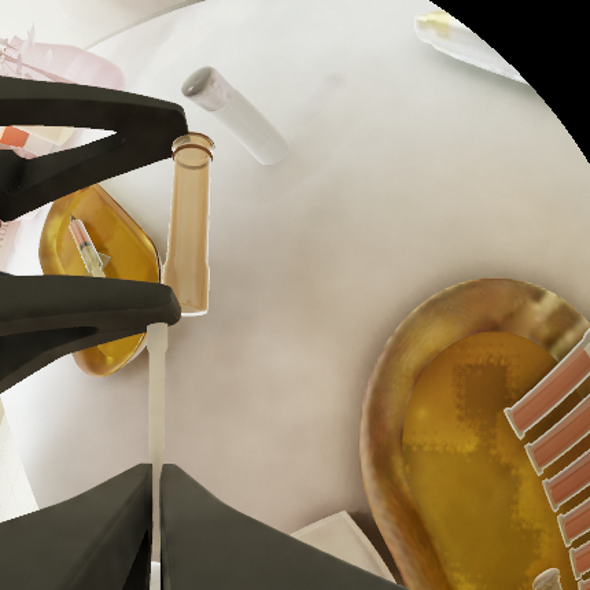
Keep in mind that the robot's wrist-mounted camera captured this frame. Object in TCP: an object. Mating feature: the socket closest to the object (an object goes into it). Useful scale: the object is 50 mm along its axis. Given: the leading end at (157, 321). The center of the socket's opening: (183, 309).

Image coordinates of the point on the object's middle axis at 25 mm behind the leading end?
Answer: (156, 446)
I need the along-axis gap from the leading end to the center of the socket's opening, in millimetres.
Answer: 2.7
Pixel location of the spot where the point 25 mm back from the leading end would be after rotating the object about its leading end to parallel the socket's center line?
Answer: (154, 451)
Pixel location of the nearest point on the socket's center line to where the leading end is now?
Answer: (183, 322)
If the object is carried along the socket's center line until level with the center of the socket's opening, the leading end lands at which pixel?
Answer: (157, 308)
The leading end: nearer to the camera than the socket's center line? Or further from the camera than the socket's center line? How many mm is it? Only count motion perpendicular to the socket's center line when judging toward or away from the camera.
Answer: 0.1 mm further
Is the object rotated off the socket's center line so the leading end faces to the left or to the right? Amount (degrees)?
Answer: 1° left
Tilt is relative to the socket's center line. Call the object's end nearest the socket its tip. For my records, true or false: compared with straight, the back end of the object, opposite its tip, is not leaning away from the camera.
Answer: False
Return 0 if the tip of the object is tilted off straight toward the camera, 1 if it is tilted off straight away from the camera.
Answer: 0
